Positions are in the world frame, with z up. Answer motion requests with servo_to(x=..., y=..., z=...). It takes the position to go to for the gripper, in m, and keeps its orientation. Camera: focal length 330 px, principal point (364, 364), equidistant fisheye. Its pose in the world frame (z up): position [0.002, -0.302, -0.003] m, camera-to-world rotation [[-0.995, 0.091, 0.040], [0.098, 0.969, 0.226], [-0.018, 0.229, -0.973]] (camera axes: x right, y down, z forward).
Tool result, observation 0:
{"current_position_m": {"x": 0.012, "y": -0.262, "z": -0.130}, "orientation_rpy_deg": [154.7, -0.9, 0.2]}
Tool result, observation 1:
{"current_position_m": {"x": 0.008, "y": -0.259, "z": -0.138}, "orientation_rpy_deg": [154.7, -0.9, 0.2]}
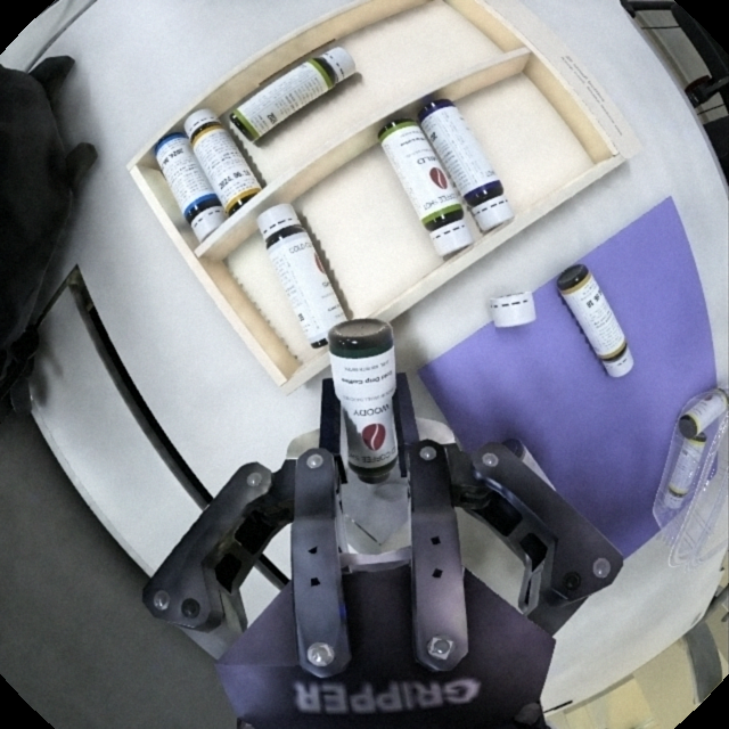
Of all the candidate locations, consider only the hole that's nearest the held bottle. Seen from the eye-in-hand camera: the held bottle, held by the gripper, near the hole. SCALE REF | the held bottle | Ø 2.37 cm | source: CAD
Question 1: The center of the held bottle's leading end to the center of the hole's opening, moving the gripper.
servo_to(x=0.000, y=-0.248, z=-0.147)
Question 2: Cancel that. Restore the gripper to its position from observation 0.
servo_to(x=0.012, y=-0.262, z=-0.130)
